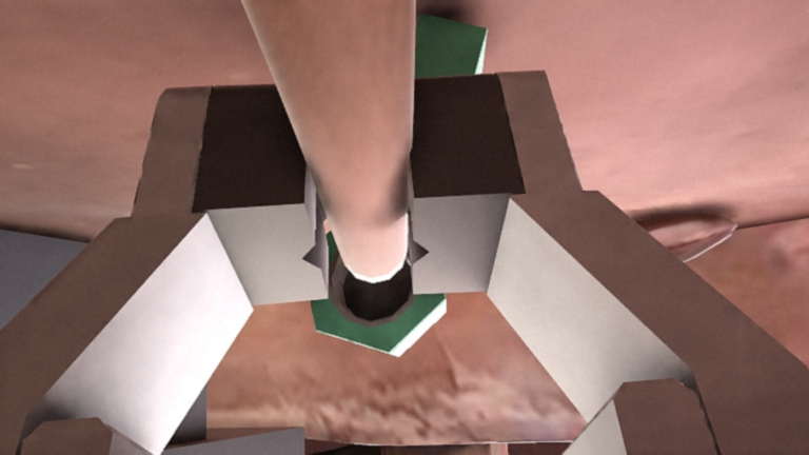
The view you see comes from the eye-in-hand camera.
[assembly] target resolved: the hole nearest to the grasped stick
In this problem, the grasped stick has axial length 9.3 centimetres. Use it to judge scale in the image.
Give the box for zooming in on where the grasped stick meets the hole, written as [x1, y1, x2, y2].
[250, 180, 480, 410]
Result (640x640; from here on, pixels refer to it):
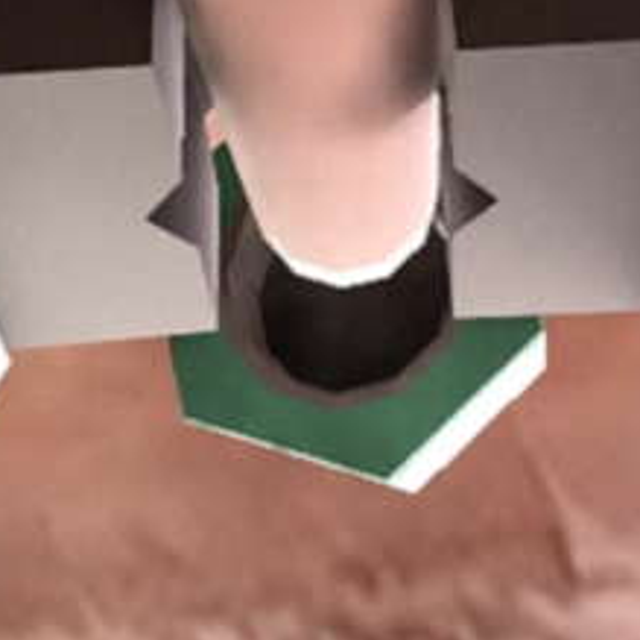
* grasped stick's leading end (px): [346, 192]
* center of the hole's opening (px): [340, 271]
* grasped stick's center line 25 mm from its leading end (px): [330, 134]

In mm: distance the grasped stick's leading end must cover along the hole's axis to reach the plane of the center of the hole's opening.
Hard to tell from nearly end-on: about 9 to 22 mm. A look from the side would settle it.
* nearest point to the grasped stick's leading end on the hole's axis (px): [307, 227]
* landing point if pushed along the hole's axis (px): [374, 240]

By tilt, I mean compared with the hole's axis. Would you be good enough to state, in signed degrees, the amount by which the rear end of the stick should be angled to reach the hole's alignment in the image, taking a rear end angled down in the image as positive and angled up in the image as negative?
-5.0°

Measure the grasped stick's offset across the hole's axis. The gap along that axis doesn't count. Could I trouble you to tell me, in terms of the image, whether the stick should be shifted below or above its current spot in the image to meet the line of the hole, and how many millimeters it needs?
Below, 2.3 mm
